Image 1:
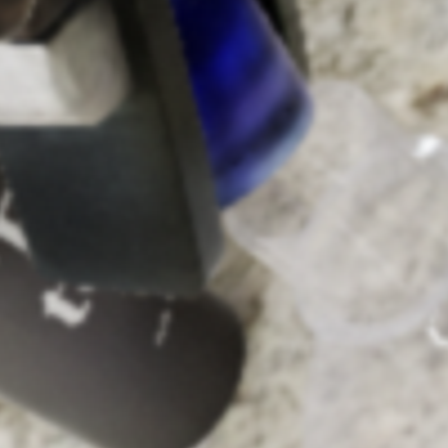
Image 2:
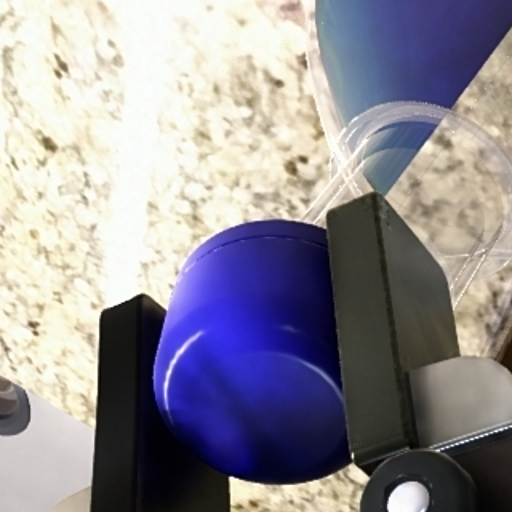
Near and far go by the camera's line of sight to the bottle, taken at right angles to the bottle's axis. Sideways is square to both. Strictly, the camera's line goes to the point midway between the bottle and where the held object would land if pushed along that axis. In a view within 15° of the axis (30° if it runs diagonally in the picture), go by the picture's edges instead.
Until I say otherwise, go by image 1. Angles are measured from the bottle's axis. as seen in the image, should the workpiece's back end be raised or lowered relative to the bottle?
it should be lowered.
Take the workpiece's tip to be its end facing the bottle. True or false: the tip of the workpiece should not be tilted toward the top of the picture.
False
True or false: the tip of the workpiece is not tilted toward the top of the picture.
True
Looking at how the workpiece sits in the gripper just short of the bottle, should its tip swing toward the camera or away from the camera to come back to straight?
Its tip should swing 10.7° away from the camera.
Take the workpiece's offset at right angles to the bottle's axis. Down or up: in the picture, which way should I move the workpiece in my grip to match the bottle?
up
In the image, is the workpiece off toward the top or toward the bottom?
Bottom
